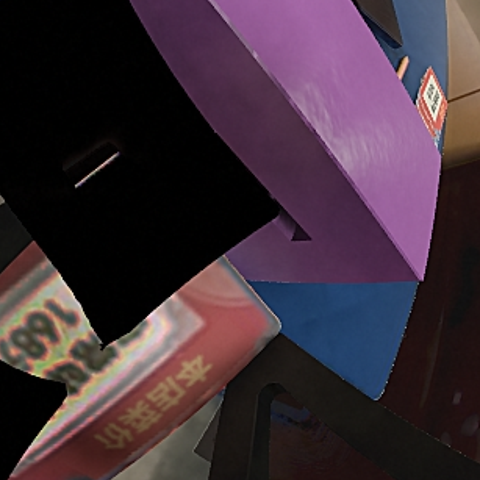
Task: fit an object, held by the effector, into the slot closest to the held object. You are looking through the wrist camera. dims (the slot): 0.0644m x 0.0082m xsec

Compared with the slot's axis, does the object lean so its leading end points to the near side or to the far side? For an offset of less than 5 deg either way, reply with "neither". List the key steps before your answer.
If it were straight, the object would be seen about 69° from end-on
It's seen about 80° from end-on
Its tail end leans 80 - 69 = 11° to the far side, so its leading end points to the near side
Answer: Near side
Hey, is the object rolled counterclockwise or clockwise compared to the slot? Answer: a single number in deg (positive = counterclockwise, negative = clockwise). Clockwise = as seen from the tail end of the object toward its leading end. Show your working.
Across its leading end, its midline runs from x=137, y=142 to x=280, y=322
Matched to the slot, that would run from x=137, y=142 to x=282, y=323
So it's rolled about 2° clockwise
Answer: -2
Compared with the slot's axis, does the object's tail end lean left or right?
Left
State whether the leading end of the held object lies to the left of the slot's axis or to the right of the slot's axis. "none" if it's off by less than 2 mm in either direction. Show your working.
Leading end at x=217, y=248, slot at x=232, y=165
Gap along the axis ≈ 21.4 mm
Pushed straight in, it lands at x=257, y=178
Its miss has a component of 28.7 px right
Scale that way ≈ 3.99 px/mm
Offset = 28.7 / 3.99 = 7.2 mm
Answer: Right
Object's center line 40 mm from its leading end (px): x=82, y=365
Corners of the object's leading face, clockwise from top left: x=135, y=142, x=140, y=142, x=284, y=325, x=276, y=320
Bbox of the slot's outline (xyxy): [137, 60, 313, 241]
